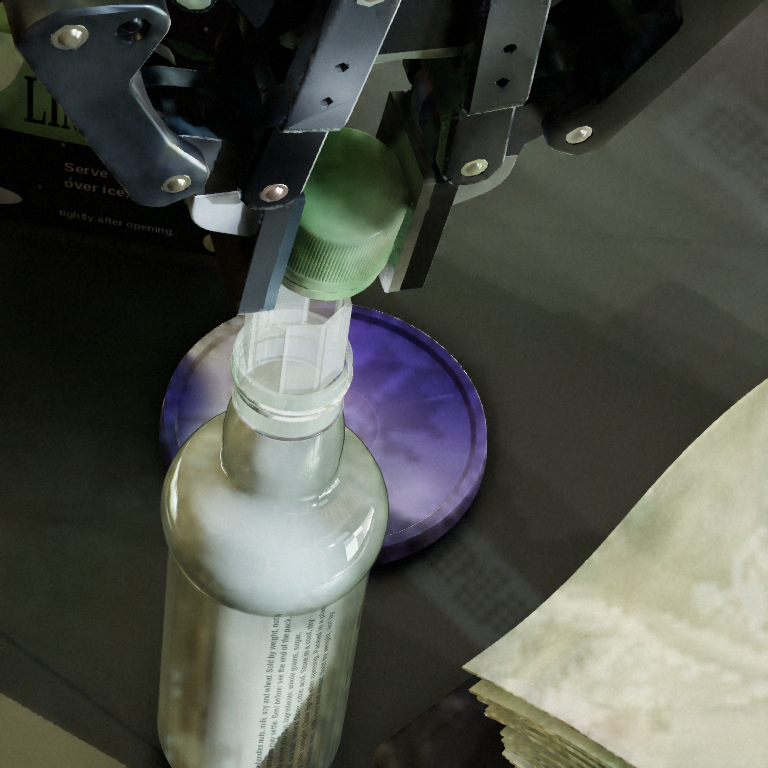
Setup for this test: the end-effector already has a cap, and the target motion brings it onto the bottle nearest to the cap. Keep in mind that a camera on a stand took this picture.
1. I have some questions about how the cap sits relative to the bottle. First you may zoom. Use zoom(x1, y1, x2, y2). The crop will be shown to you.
zoom(170, 20, 500, 350)
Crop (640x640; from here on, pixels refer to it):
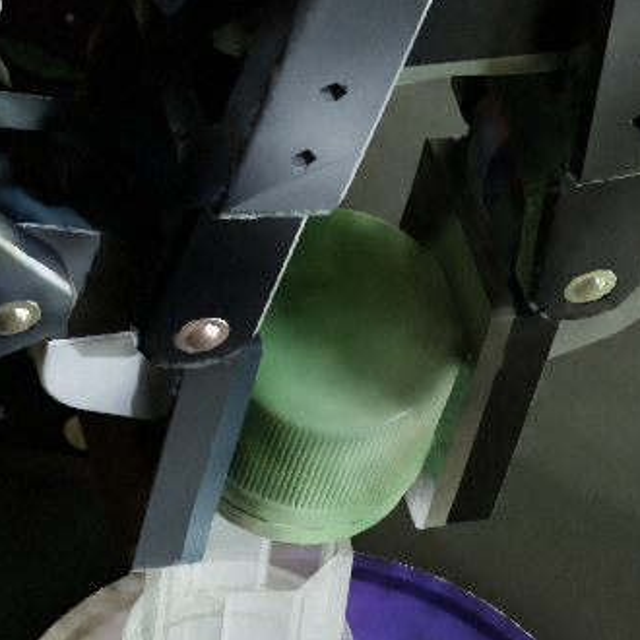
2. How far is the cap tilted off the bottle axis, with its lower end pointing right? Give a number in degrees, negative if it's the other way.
-7
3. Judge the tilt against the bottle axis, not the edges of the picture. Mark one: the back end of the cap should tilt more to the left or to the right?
left
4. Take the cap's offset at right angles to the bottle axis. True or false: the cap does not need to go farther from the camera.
True
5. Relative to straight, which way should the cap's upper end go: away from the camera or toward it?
Its upper end should go away from the camera.
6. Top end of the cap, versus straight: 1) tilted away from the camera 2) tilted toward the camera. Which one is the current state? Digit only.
2
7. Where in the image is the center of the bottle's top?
[252, 530]
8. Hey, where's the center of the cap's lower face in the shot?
[292, 433]
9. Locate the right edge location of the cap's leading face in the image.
[416, 456]
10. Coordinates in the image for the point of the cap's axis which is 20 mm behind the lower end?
[332, 329]
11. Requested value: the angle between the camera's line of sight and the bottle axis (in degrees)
42 degrees
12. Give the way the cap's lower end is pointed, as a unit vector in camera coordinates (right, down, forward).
[-0.21, 0.44, 0.87]
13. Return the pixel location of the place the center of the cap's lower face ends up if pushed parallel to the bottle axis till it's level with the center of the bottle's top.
[281, 521]
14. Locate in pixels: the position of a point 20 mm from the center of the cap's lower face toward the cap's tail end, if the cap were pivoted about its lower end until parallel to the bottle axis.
[310, 288]
